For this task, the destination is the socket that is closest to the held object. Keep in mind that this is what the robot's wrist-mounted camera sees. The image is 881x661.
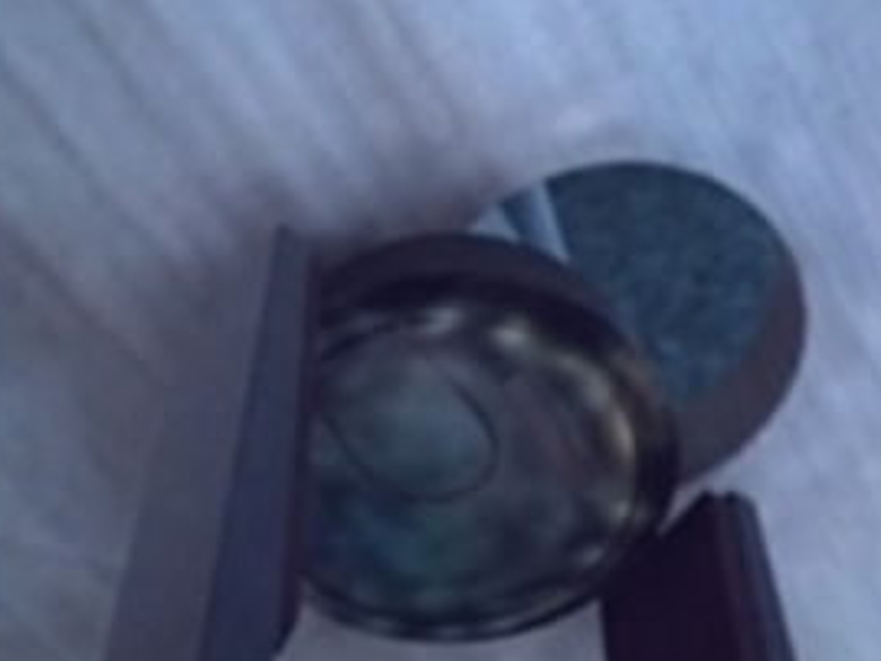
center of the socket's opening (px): (612, 344)
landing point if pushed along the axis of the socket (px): (445, 365)
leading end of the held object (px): (450, 395)
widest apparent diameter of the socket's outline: 395 px
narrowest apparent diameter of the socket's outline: 335 px

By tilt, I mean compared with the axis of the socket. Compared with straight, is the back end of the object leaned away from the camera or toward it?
Away from the camera

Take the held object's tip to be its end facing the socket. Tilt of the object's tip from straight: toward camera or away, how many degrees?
Toward, 3.4°
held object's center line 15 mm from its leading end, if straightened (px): (463, 468)
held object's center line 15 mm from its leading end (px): (453, 477)
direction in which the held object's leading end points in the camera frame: [-0.01, -0.62, 0.79]
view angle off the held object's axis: 35.2°
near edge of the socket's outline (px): (574, 169)
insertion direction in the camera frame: [-0.08, -0.55, 0.83]
